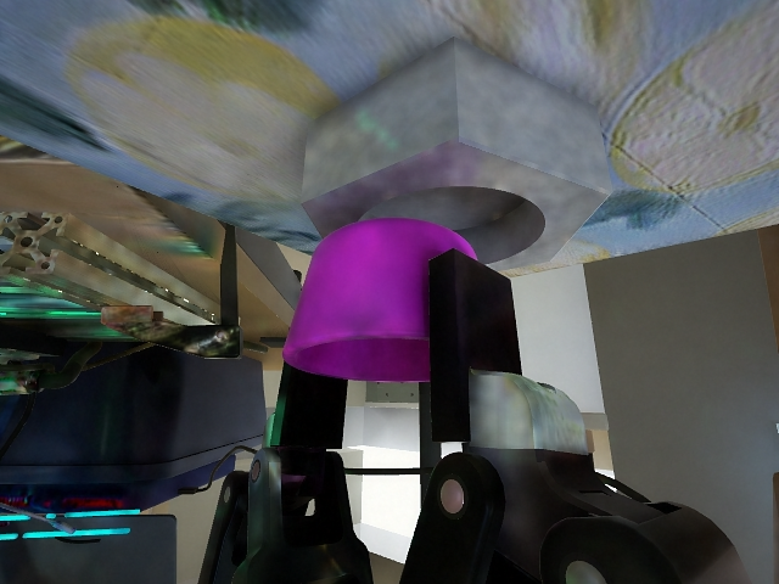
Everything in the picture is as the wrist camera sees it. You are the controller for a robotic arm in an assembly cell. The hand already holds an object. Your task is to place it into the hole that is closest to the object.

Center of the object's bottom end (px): [394, 256]
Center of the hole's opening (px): [445, 238]
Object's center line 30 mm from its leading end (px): [393, 350]
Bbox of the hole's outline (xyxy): [353, 186, 545, 269]
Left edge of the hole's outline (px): [355, 240]
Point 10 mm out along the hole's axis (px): [446, 267]
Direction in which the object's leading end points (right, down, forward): [0.02, -0.92, 0.39]
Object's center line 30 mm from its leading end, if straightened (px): [393, 352]
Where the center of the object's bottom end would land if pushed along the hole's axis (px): [394, 236]

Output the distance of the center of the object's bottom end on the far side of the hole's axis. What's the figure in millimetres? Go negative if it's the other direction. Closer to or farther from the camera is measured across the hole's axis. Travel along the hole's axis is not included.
-2.7

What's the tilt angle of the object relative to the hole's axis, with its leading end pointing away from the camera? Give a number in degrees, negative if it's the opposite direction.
6.3

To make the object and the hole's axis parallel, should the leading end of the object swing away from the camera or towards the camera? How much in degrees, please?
Towards, 6.3 deg
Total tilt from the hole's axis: 6.3 deg
